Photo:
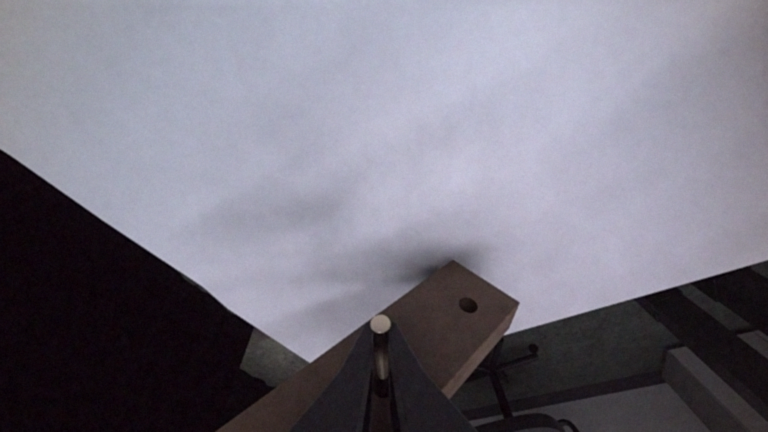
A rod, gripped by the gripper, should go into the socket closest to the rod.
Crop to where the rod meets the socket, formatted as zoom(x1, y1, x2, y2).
zoom(330, 300, 430, 400)
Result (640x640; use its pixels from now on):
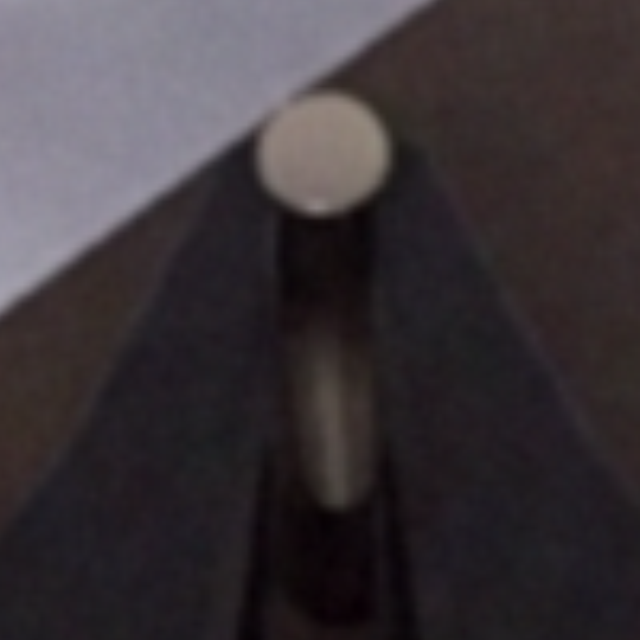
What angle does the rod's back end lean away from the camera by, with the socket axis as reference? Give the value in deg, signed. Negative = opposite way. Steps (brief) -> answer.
If it were straight, the rod would be seen about 23° from end-on
It's seen about 24° from end-on
Its back end leans 24 - 23 = 1° away from the camera, so its leading end points towards the camera
=> 1
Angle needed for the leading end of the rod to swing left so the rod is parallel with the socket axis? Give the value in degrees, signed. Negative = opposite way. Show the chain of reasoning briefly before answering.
Leading end at (338, 471)
30 mm back along its center line: (328, 245)
If it were straight, that would be at (317, 248)
The difference has a component of 10.7 px right
At about 15.69 px/mm, that's 10.7 / 15.69 = 0.7 mm
Its back end leans asin(0.7 / 30) = 1° that way, so its leading end points left
=> -1
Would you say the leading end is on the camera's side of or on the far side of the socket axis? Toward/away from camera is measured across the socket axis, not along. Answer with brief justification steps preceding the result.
Leading end at (338, 471), socket at (341, 536)
Gap along the axis ≈ 2.3 mm
Pushed straight in, it lands at (340, 486)
Its miss has a component of 50.2 px away from the camera
Scale that way ≈ 15.07 px/mm
Offset = 50.2 / 15.07 = 3.3 mm
=> far side
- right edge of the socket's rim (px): (417, 525)
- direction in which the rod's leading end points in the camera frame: [0.02, 0.84, 0.54]
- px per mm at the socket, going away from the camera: 15.5
